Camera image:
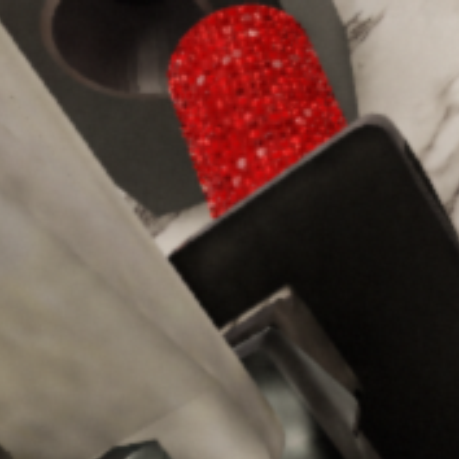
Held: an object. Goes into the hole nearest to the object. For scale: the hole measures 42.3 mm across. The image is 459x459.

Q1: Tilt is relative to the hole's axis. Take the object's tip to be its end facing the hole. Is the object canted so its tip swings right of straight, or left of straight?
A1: Left
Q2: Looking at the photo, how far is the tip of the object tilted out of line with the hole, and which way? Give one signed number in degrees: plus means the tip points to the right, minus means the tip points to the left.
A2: -12°
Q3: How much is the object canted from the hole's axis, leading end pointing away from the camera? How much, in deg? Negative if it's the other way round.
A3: +6
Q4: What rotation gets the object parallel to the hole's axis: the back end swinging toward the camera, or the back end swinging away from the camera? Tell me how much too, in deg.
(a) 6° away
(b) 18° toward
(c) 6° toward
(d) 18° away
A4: a
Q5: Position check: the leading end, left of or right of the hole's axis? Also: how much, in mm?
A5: Right, 26.2 mm
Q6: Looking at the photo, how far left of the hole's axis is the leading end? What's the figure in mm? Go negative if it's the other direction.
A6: -26.2
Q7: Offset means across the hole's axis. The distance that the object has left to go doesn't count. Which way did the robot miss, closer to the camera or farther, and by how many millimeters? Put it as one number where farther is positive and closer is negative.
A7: -5.3 mm
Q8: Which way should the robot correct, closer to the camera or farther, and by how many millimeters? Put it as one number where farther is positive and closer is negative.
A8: +5.3 mm
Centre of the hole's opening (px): (135, 40)
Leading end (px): (237, 63)
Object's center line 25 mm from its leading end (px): (266, 138)
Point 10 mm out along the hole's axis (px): (137, 72)
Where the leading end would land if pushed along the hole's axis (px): (233, 26)
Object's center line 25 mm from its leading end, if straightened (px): (246, 146)
